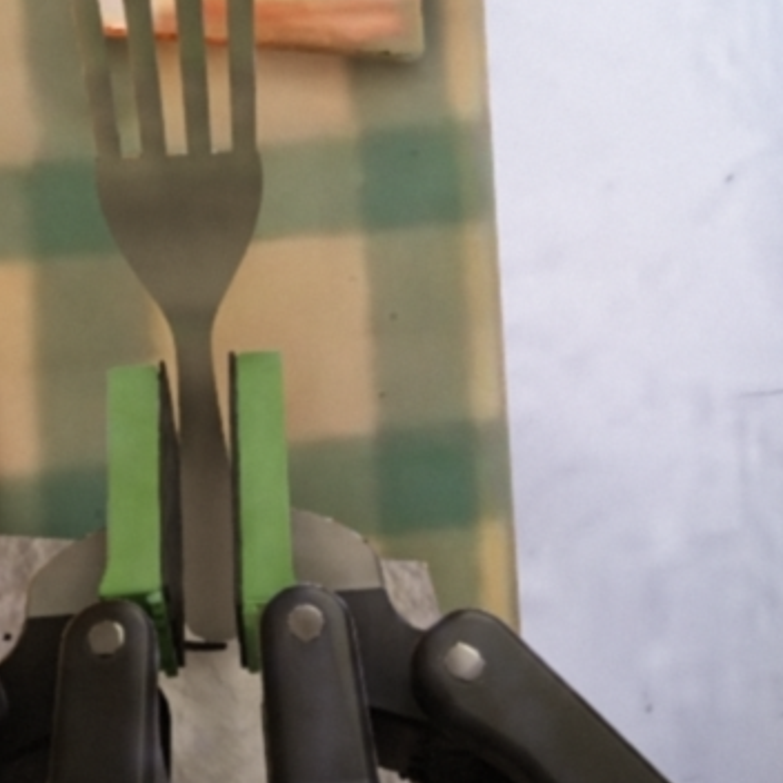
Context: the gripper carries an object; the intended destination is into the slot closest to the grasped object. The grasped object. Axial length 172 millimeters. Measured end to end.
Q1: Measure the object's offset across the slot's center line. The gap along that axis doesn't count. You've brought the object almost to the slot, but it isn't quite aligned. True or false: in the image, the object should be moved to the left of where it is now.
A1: True
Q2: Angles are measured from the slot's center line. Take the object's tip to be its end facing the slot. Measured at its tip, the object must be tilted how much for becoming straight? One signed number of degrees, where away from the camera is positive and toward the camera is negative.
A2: -13°
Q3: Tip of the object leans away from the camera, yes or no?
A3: Yes
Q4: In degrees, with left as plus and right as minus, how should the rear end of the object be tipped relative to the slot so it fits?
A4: -9°
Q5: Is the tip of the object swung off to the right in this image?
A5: Yes.
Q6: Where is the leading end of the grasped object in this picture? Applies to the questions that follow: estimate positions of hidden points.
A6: (220, 640)
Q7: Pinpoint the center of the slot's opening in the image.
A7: (191, 645)
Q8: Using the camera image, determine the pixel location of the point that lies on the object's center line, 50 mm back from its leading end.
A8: (210, 520)
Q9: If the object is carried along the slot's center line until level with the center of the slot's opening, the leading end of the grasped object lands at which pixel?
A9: (218, 649)
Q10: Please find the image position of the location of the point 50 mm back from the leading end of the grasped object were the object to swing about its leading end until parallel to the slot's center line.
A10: (261, 482)
